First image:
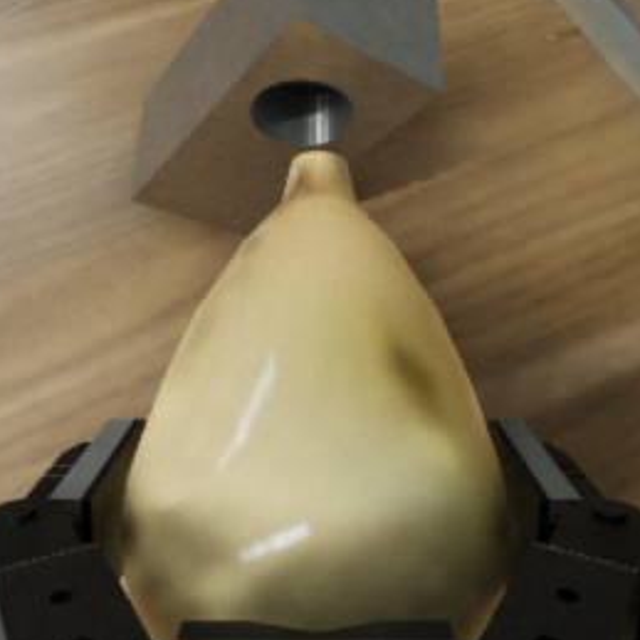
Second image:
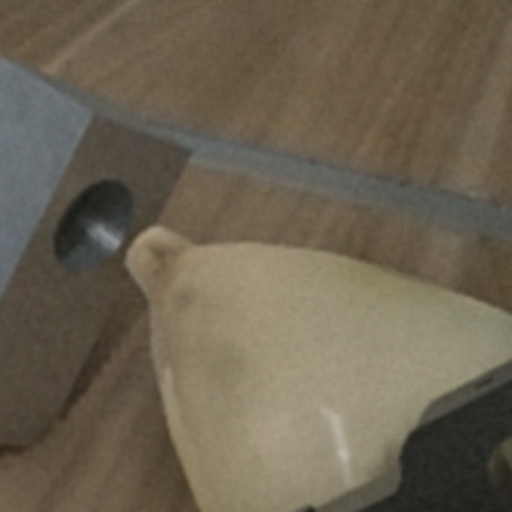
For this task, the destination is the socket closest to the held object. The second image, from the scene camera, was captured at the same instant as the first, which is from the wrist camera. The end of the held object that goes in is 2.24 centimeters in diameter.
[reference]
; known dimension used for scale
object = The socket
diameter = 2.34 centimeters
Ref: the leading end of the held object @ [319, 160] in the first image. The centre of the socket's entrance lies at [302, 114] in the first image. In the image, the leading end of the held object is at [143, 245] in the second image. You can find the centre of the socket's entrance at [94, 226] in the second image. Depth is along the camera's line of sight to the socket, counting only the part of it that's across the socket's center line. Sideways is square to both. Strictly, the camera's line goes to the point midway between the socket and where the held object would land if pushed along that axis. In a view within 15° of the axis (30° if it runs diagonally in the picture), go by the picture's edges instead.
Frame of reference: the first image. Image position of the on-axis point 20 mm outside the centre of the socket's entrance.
[301, 190]

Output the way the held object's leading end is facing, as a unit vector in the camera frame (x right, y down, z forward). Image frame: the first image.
[0.00, -0.95, 0.31]

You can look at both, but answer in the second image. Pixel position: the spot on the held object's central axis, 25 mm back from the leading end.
[224, 319]

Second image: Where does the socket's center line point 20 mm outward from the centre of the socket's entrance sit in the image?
[154, 271]

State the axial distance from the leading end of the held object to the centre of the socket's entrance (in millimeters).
12

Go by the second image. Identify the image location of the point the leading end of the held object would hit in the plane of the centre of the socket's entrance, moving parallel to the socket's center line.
[107, 219]

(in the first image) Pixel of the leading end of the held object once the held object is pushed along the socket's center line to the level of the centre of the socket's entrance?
[319, 114]

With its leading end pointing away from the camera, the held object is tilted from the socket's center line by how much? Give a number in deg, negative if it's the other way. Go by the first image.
-7.6

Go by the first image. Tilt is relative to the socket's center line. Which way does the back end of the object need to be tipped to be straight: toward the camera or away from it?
The back end needs to be tipped toward the camera.

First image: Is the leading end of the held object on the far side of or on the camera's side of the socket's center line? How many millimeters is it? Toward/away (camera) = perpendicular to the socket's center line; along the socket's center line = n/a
0 mm

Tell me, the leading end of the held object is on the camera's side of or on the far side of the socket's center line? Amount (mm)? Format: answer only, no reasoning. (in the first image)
0 mm

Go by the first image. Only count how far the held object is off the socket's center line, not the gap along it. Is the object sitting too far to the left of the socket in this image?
No

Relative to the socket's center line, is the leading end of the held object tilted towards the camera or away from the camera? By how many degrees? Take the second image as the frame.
5.7° towards

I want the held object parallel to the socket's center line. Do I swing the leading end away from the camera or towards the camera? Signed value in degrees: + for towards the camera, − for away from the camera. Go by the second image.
-5.7
